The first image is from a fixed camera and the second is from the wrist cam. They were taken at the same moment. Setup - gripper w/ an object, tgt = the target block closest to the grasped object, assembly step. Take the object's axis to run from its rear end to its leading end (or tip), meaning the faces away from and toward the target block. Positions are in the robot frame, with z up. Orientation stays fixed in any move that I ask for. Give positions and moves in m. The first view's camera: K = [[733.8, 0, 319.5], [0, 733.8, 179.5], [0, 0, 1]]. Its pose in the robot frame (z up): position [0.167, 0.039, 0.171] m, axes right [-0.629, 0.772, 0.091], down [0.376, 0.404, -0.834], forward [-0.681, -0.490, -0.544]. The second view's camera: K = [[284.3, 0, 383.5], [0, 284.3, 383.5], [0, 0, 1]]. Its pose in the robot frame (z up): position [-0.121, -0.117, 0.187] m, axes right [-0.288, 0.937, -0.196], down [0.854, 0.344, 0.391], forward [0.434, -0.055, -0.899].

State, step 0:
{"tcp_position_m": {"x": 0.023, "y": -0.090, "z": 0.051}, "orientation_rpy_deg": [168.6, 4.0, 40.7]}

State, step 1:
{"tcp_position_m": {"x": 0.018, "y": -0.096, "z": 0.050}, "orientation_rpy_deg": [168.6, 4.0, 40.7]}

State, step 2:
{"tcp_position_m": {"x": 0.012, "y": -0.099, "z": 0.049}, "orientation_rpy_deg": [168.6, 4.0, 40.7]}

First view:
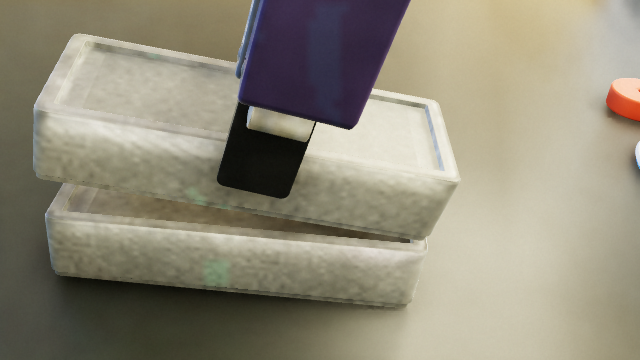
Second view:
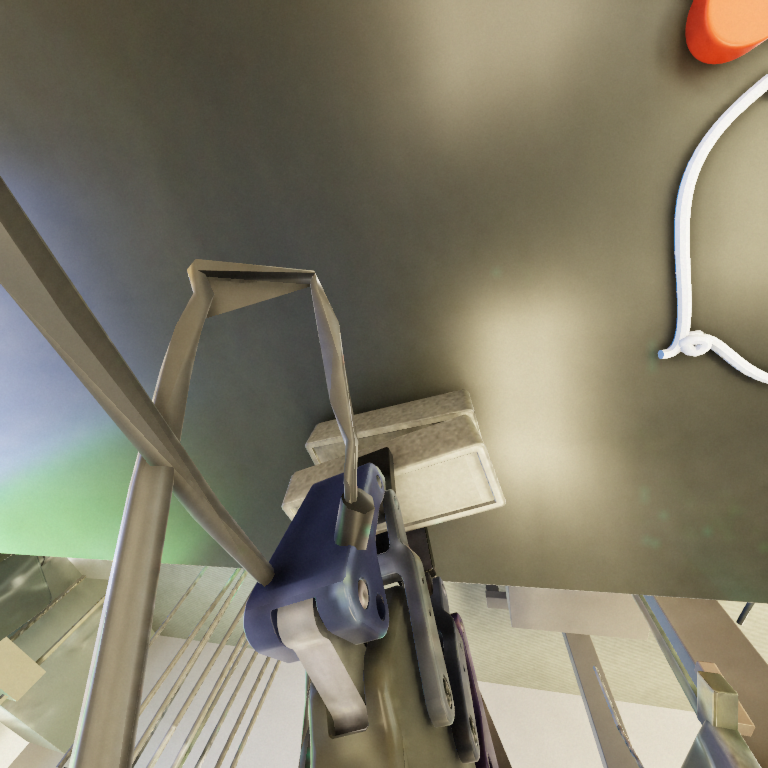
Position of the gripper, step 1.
{"x": 0.018, "y": -0.096, "z": 0.050}
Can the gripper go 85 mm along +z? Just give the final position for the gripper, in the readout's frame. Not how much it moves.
{"x": 0.012, "y": -0.099, "z": 0.134}
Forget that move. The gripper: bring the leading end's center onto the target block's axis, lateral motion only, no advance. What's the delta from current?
{"x": -0.003, "y": -0.001, "z": 0.000}
